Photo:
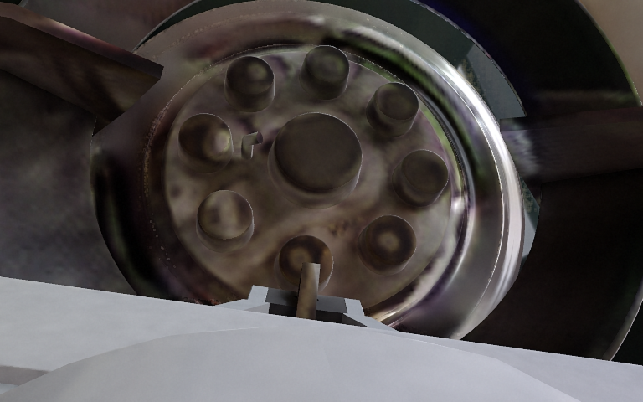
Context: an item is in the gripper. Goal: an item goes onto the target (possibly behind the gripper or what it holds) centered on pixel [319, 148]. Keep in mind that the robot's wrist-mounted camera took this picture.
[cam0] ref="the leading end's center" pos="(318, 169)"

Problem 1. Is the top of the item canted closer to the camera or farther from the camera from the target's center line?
Closer

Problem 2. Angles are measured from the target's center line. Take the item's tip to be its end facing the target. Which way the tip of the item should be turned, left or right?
It should be turned to the left.

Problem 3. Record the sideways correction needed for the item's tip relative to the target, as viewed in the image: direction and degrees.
Left, 4°

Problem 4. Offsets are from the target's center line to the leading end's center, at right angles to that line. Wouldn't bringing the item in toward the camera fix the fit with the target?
No

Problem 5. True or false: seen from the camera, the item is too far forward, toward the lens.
True

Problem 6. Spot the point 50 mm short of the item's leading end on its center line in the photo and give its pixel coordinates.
(331, 106)

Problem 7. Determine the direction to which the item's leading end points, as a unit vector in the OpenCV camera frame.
[-0.09, 0.38, 0.92]

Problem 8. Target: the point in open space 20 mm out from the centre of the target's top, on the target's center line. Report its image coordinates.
(326, 125)

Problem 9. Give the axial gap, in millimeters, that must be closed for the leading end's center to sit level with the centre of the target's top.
9 mm

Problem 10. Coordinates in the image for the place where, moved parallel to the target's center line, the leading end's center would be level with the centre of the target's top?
(315, 178)

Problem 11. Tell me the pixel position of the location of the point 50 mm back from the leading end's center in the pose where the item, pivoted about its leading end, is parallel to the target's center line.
(341, 105)

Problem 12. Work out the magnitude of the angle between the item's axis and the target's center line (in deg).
4°
